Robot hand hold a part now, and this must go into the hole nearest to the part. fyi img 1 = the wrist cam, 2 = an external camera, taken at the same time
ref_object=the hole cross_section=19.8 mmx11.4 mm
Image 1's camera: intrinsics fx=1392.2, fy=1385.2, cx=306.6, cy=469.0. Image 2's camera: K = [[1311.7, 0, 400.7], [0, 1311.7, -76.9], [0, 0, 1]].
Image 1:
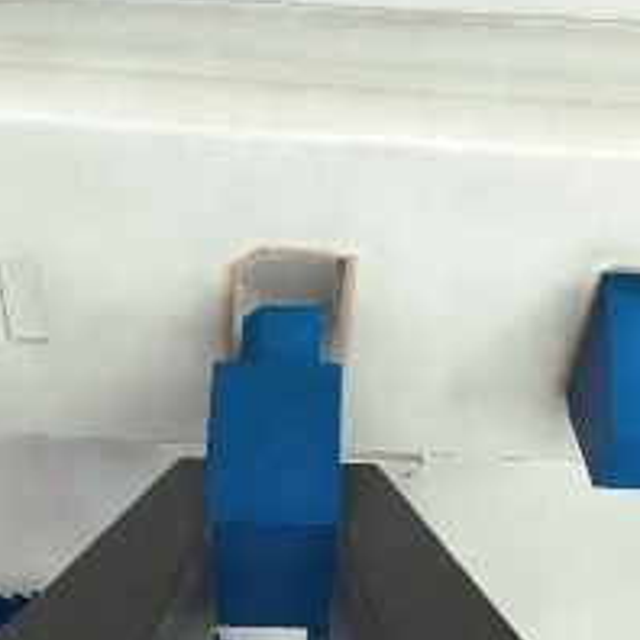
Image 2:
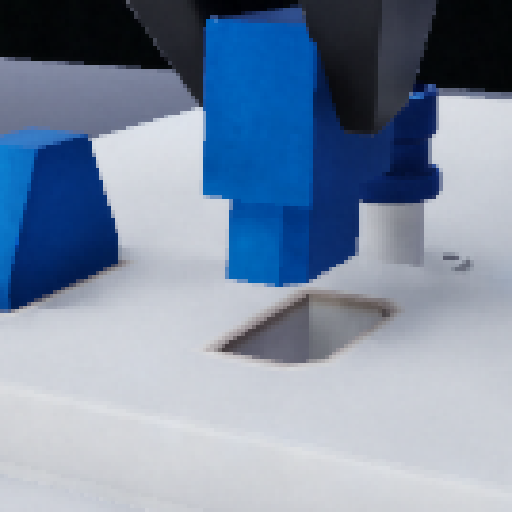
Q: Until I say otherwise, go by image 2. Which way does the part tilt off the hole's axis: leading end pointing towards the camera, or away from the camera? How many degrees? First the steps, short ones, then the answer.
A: If it were straight, the part would be seen about 73° from end-on
It's seen about 75° from end-on
Its tail end leans 75 - 73 = 2° away from the camera, so its leading end points towards the camera
Answer: Towards, 2°
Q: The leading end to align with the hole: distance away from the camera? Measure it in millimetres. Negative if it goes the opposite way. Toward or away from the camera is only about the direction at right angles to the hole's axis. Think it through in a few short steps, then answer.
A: Image 2: leading end at (299, 264), hole at (311, 326)
Image 1: leading end at (283, 355), hole at (286, 319)
Let g be the gap along the axis, d the offset away from image 2's camera, and s the offset to the right in image 2
s ≈ -1.2 mm
In image 2 it looks 6.2 mm out along the axis: 0.94 g + 0.33 d = 6.2
In image 1 it looks -0.2 mm across the axis (right is positive): 0.46 d - 0.89 s = -0.2
Solving: g = 7.6 mm, d = -2.8 mm
Answer: +2.8
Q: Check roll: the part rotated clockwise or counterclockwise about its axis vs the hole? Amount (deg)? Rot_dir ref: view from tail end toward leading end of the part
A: Counterclockwise, 3°
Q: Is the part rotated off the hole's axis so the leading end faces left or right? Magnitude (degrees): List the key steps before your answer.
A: Leading end at (299, 264)
20 mm back along its center line: (304, 71)
If it were straight, that would be at (297, 72)
The difference has a component of 6.3 px right
At about 9.72 px/mm, that's 6.3 / 9.72 = 0.6 mm
Its tail end leans asin(0.6 / 20) = 2° that way, so its leading end points left
Answer: Left, 2°
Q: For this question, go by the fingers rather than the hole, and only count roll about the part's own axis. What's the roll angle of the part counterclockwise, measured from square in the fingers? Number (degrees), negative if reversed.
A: +1
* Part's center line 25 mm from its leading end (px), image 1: (273, 570)
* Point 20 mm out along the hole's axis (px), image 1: (281, 471)
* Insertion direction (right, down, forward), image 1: [0.01, -0.82, 0.57]
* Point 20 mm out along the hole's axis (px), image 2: (309, 138)
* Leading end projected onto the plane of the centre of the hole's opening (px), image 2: (299, 335)
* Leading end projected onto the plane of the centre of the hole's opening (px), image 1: (285, 301)
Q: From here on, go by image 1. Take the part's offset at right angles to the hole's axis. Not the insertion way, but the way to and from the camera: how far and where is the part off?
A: 2.9 mm too close to the camera
